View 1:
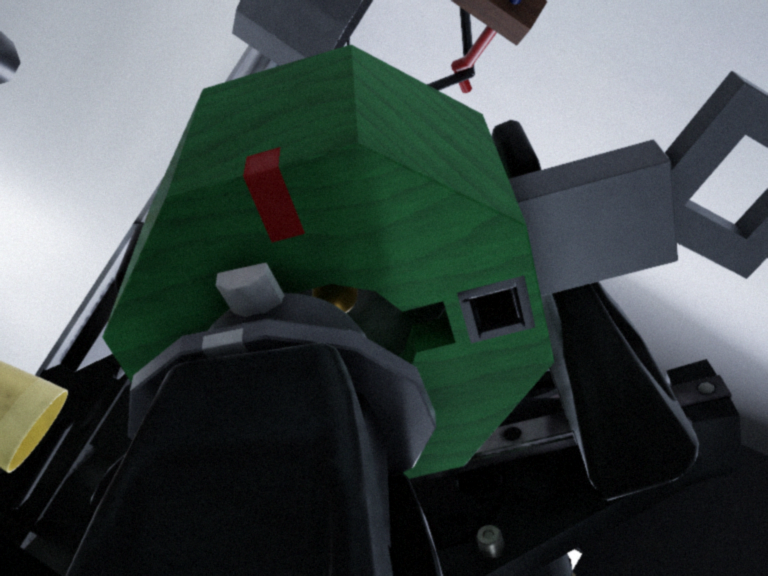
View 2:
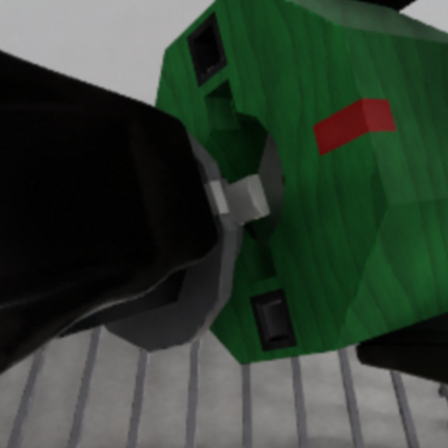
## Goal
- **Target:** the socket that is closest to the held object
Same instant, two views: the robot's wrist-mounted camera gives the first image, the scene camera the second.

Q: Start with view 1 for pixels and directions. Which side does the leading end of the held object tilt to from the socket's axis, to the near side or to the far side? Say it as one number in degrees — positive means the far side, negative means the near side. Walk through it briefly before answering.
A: If it were straight, the held object would be seen about 39° from end-on
It's seen about 52° from end-on
Its rear end leans 52 - 39 = 13° to the far side, so its leading end points to the near side
Answer: -13
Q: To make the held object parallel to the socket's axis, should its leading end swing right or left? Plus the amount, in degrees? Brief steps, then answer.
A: Leading end at (288, 339)
10 mm back along its center line: (284, 396)
If it were straight, that would be at (285, 385)
The difference has a component of 0.3 px left
At about 7.28 px/mm, that's 0.3 / 7.28 = 0.0 mm
Its rear end leans asin(0.0 / 10) = 0° that way
Answer: 0 degrees
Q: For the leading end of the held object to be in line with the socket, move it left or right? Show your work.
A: Leading end at (288, 339), socket at (336, 351)
Gap along the axis ≈ 4.8 mm
Pushed straight in, it lands at (289, 319)
Its miss has a component of 47.9 px left
Scale that way ≈ 6.47 px/mm
Offset = 47.9 / 6.47 = 7.4 mm
Answer: Right
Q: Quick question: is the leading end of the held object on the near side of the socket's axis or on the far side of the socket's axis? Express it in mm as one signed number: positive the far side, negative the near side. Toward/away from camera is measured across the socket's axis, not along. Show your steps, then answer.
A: View 1: leading end at (288, 339), socket at (336, 351)
View 2: leading end at (200, 221), socket at (239, 181)
Let g be the gap along the axis, d the offset away from view 1's camera, and s the offset to the right in view 1
s ≈ -7.4 mm
In view 1 it looks -1.8 mm out along the axis: 0.64 g + 0.76 d + 0.03 s = -1.8
In view 2 it looks 7.8 mm out along the axis: 0.8 g - 0.6 d - 0.05 s = 7.8
Solving: g = 4.7 mm, d = -6.1 mm
Answer: -6.1
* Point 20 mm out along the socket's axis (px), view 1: (337, 445)
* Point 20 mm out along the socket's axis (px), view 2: (140, 189)
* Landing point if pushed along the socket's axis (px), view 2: (221, 218)
